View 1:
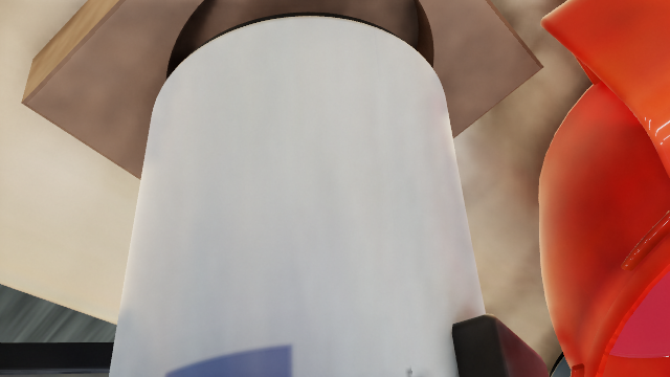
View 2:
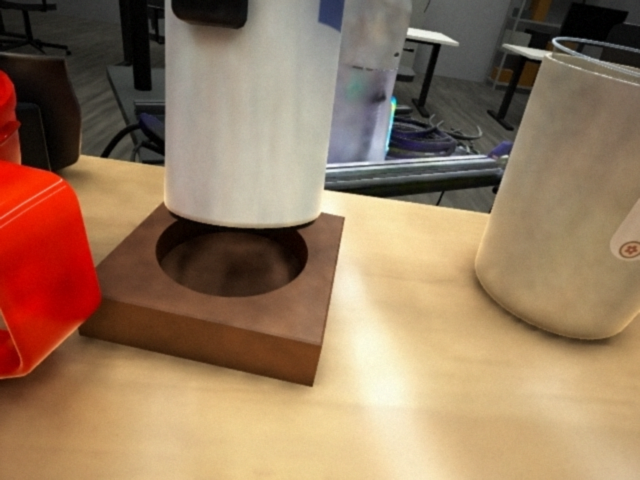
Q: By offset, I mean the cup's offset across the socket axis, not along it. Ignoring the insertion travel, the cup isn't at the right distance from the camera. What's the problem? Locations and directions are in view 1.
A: It's too close to the camera.

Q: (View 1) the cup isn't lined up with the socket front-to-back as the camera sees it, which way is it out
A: forward, toward the camera

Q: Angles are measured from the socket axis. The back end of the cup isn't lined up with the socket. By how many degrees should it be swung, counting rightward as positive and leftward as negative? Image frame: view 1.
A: +10.7°

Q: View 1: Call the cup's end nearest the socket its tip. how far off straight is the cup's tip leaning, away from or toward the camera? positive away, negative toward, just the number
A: -12.1°

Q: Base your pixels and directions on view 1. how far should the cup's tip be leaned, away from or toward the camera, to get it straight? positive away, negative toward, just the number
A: +12.1°

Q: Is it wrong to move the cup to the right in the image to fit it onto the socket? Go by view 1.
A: No
